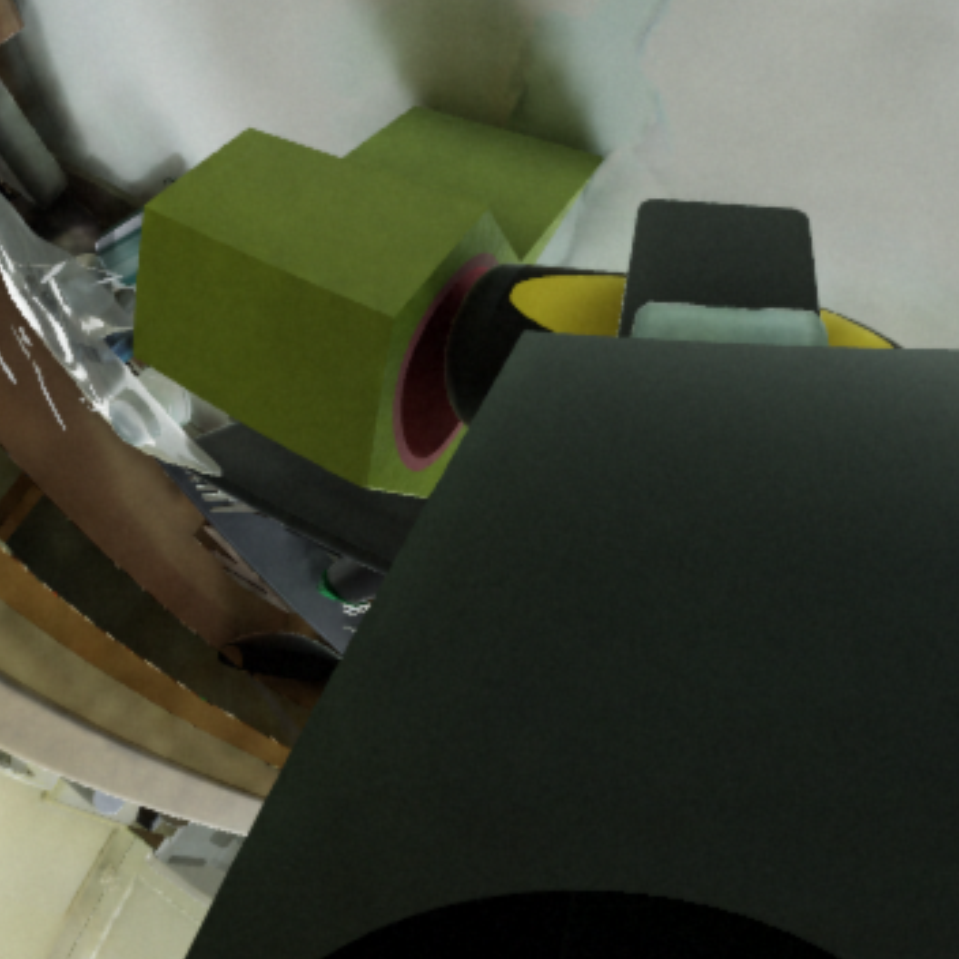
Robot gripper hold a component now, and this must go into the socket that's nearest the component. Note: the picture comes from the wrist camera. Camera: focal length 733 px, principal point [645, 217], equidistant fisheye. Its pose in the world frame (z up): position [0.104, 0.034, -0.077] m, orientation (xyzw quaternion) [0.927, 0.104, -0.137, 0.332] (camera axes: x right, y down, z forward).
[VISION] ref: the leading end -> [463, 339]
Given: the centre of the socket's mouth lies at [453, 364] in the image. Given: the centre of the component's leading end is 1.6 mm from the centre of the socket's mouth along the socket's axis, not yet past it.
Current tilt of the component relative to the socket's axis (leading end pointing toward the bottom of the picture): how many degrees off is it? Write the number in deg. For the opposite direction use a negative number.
6

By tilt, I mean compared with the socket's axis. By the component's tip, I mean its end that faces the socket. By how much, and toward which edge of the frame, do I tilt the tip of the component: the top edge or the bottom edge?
6° toward the top edge

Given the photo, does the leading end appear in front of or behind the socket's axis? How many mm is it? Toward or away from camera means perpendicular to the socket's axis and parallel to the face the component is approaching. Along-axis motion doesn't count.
In front, 3.9 mm

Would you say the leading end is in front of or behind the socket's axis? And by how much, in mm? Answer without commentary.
In front, 3.9 mm

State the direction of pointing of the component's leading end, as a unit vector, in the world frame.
[-0.99, -0.06, 0.09]

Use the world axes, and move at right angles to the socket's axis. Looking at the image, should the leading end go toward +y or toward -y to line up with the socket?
-y

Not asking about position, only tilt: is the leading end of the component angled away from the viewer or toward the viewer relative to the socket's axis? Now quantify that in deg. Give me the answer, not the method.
0°

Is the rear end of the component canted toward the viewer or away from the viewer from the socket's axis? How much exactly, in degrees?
0°

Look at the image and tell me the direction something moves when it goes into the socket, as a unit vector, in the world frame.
[-1.00, 0.00, 0.00]

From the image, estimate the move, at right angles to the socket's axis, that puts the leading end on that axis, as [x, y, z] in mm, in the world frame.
[0.0, -5.4, 1.0]

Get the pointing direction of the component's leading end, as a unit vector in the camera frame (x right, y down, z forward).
[-0.97, -0.19, 0.15]

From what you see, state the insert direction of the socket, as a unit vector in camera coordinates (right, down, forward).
[-0.94, -0.28, 0.19]

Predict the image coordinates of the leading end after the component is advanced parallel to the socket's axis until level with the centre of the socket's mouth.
[453, 335]

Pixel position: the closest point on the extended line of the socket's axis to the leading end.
[463, 367]
